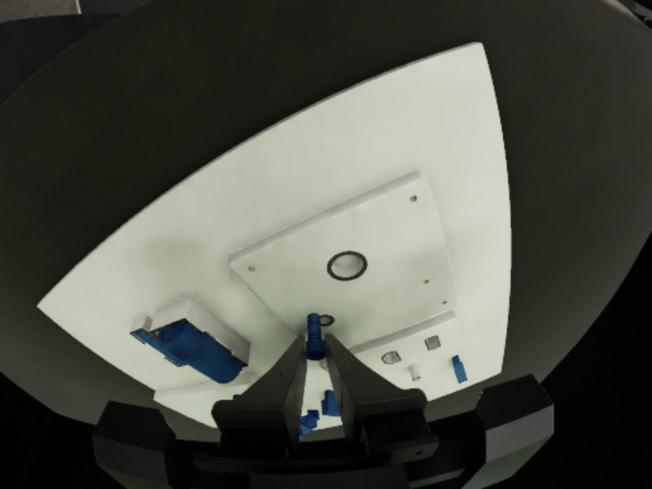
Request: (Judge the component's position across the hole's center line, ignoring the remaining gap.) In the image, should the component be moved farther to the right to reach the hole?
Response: Yes
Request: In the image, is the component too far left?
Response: Yes
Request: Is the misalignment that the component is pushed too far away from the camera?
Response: No
